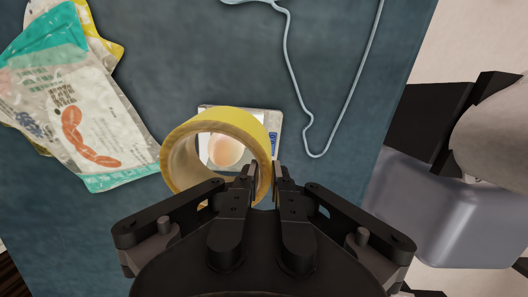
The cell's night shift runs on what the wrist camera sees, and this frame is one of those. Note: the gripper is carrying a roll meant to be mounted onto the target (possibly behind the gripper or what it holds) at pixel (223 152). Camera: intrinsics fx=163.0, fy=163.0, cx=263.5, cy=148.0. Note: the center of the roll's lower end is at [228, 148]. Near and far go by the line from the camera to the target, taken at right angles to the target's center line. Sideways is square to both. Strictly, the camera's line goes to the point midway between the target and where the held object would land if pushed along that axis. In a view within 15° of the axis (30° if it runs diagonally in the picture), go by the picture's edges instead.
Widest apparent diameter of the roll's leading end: 87 px
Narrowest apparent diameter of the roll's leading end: 75 px
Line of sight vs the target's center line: 24°
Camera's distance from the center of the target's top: 21.2 cm
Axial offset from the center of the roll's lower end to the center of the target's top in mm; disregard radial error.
Can't tell exactly at this size: roughly 5 to 27 mm. A closer look would help.
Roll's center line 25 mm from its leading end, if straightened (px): [224, 156]
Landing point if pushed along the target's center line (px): [229, 146]
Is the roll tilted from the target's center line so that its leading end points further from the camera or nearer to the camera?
Nearer
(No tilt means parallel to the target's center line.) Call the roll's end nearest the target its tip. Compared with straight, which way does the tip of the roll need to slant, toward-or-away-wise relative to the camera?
Away from the camera
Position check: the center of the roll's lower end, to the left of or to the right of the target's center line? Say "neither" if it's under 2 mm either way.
Right
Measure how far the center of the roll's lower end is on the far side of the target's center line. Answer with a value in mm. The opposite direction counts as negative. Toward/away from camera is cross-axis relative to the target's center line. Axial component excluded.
-11.7
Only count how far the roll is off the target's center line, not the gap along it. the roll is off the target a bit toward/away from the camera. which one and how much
toward, 11.7 mm
